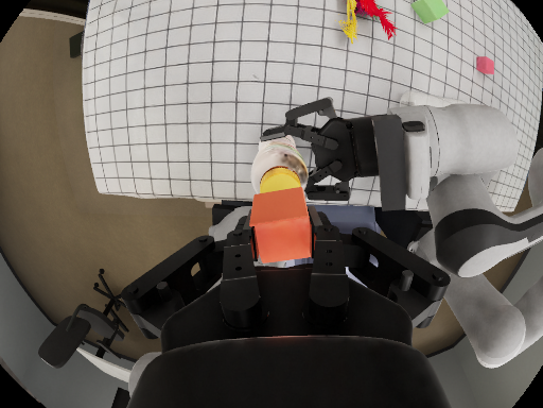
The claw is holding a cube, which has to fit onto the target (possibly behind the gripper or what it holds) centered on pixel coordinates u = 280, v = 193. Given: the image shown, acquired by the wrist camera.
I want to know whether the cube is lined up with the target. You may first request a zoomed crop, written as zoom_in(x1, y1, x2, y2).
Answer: zoom_in(210, 140, 320, 250)
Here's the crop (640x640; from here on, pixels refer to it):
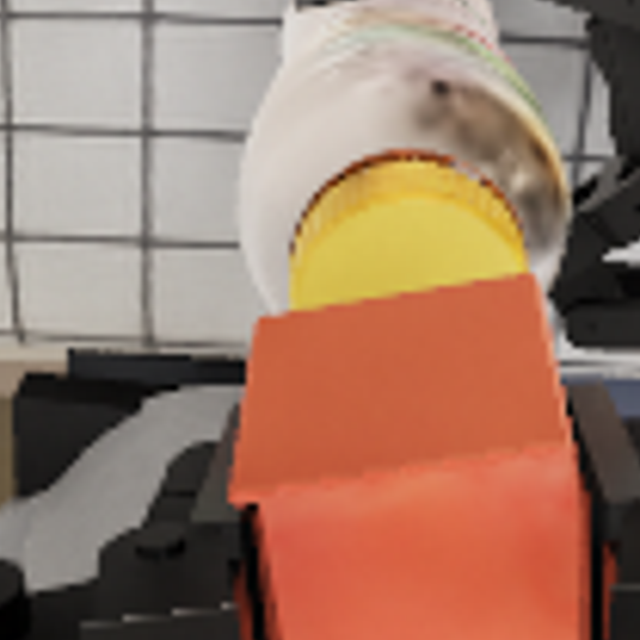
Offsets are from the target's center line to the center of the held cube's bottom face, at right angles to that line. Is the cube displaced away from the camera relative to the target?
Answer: No
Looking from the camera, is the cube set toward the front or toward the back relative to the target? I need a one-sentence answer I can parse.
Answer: It is set toward the front.
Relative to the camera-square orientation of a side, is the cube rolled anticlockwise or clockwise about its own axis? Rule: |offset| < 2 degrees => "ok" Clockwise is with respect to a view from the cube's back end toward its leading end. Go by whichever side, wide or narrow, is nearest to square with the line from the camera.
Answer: Anticlockwise
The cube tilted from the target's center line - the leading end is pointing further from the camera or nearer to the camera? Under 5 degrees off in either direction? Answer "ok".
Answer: Nearer
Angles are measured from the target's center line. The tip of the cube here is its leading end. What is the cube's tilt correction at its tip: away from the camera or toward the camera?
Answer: The tip needs 7° away from the camera.
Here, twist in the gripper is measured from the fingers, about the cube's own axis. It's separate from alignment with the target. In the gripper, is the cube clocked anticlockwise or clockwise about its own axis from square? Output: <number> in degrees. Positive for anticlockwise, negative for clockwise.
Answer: 7
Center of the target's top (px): (411, 310)
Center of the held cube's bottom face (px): (418, 407)
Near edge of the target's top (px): (403, 195)
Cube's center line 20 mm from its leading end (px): (422, 509)
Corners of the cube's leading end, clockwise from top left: (252, 313), (537, 266), (566, 492), (314, 529)
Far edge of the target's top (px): (418, 415)
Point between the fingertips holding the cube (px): (422, 485)
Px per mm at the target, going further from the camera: 5.9
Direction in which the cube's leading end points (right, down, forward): [0.01, -0.56, 0.83]
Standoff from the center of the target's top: 37.4 mm
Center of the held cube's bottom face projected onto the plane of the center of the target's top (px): (409, 289)
